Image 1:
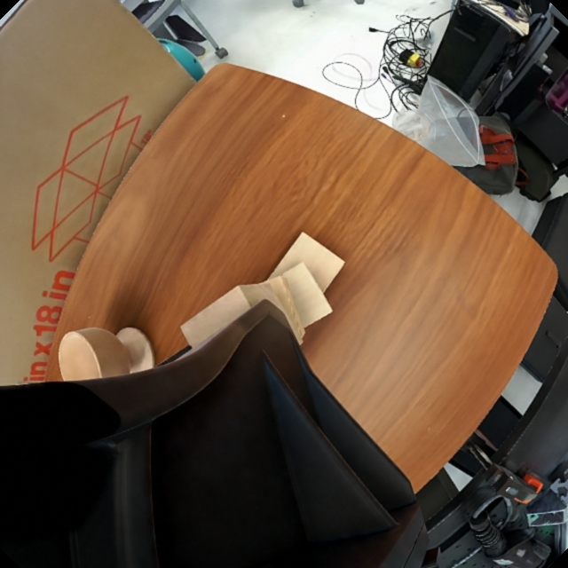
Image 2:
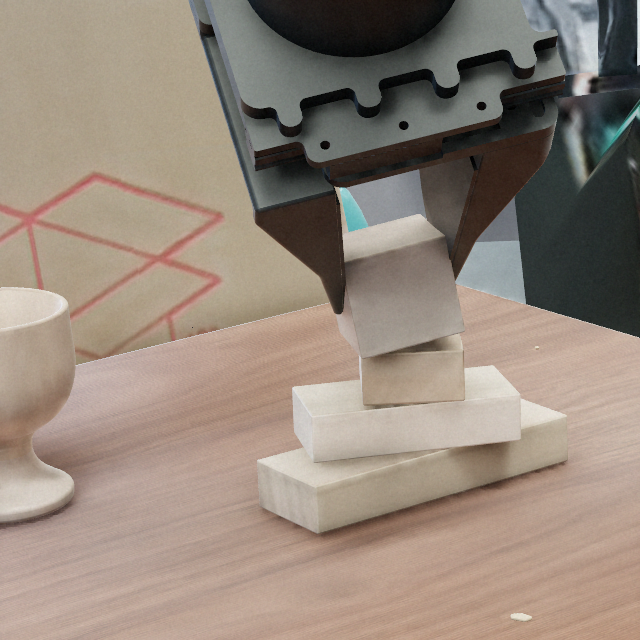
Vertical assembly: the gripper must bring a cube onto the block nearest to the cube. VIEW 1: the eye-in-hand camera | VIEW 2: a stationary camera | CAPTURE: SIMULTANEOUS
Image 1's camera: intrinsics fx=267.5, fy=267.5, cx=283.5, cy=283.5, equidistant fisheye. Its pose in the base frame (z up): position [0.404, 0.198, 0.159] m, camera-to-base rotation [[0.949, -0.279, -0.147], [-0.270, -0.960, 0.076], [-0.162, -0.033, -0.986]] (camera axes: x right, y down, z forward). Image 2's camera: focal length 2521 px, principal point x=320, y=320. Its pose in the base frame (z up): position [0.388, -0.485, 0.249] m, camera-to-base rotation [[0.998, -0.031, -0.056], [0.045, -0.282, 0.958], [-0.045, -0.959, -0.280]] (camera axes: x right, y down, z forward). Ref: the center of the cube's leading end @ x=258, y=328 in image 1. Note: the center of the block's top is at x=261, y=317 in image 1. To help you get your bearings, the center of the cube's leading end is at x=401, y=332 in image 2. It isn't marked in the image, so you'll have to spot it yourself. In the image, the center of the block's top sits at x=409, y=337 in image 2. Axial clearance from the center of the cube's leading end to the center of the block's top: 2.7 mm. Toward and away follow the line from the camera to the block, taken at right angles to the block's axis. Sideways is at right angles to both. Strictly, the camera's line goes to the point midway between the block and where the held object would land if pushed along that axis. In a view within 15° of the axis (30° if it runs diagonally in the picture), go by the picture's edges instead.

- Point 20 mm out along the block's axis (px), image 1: x=248, y=321
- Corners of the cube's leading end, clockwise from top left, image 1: x=218, y=316, x=269, y=282, x=304, y=341, x=248, y=370
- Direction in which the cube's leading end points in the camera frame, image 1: [0.30, -0.04, 0.95]
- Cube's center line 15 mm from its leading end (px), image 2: x=391, y=282
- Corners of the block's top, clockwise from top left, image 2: x=356, y=325, x=457, y=320, x=464, y=349, x=360, y=354
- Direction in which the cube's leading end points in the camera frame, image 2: [0.20, 0.93, 0.30]
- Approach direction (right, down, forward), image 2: [0.05, 0.96, 0.28]
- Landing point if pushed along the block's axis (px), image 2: x=402, y=341
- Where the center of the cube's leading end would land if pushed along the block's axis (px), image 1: x=260, y=327
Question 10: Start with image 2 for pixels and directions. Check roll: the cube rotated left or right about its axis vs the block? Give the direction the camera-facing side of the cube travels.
Right
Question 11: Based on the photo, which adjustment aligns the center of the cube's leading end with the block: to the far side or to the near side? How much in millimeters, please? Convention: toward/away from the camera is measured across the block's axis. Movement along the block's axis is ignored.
4.4 mm to the far side
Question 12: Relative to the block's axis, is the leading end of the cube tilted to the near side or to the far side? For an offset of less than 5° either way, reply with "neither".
neither
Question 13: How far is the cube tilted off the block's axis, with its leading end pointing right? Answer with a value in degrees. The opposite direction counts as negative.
9
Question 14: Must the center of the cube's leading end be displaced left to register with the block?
No
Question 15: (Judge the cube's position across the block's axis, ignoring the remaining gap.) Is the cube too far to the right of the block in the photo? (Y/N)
N
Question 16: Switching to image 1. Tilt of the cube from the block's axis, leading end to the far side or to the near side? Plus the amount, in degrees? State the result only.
9° to the near side
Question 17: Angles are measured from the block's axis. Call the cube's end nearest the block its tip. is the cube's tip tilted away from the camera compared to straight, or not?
no
